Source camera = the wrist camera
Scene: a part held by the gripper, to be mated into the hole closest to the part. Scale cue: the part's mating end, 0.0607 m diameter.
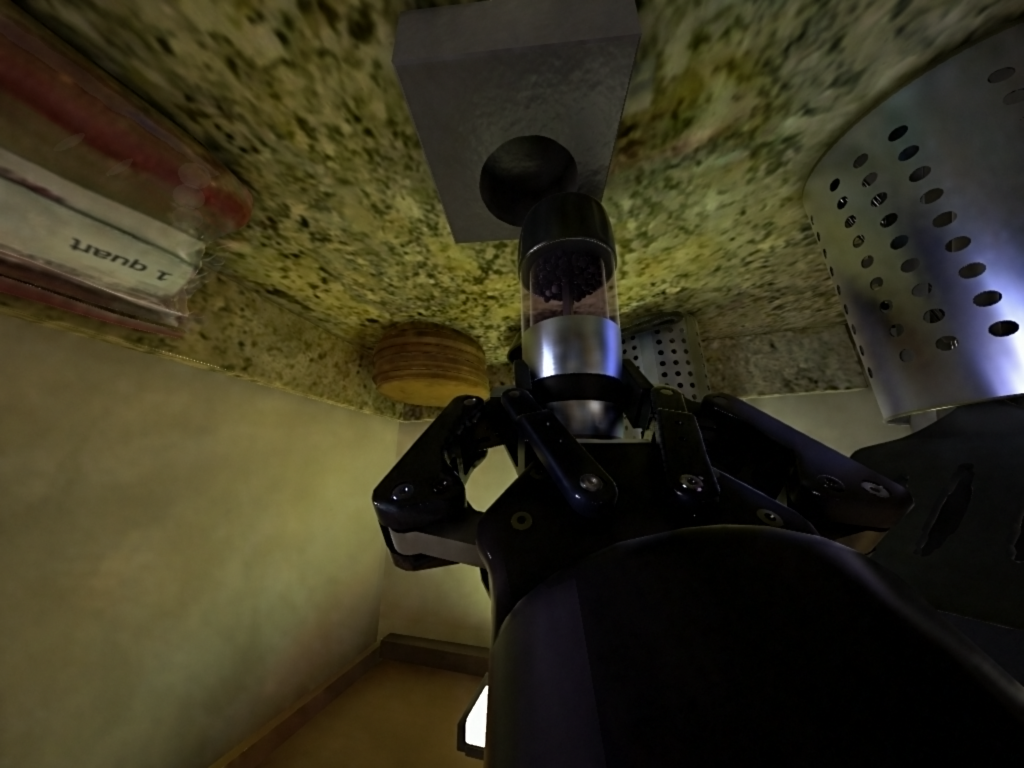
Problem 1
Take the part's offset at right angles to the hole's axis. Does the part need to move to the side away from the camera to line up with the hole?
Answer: No
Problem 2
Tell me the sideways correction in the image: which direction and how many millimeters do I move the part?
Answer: Left, 21.0 mm
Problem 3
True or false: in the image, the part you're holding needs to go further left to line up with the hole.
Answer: True
